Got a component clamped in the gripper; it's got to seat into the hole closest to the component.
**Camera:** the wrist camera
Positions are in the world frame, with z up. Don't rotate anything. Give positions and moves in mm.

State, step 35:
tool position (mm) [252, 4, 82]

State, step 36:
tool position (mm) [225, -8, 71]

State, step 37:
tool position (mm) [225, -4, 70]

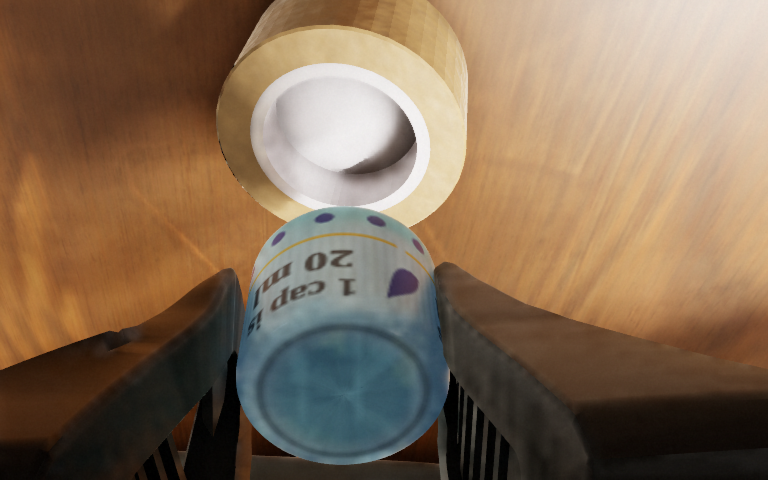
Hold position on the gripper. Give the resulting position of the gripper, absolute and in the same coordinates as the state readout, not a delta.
[225, -4, 70]
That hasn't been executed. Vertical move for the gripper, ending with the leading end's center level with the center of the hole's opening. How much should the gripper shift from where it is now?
[0, 0, -39]
